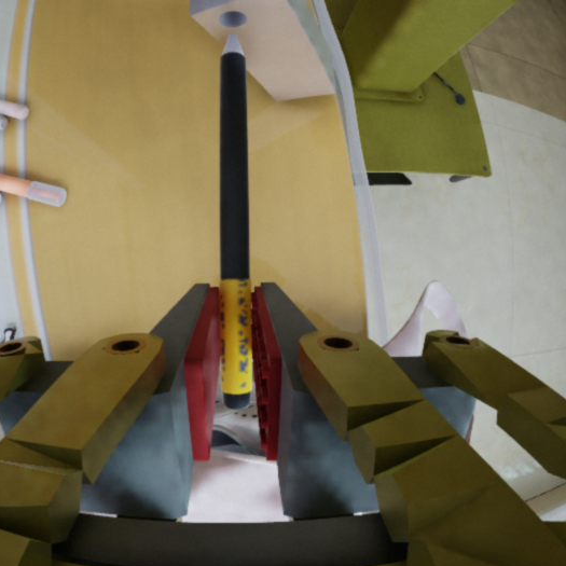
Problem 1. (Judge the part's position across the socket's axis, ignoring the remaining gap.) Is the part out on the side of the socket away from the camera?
Yes

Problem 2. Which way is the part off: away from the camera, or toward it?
away

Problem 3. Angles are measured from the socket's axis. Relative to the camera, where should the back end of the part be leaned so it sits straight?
Away from the camera

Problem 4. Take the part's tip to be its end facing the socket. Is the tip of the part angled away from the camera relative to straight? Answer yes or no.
yes
